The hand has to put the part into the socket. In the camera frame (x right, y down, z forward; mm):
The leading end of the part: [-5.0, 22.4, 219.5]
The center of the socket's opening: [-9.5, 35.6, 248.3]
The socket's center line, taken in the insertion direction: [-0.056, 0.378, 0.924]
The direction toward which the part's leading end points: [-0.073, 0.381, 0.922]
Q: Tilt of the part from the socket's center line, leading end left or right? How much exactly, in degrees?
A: Left, 1 degree
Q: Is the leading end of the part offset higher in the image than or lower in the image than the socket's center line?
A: Higher
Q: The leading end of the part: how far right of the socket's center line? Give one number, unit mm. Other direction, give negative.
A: 3
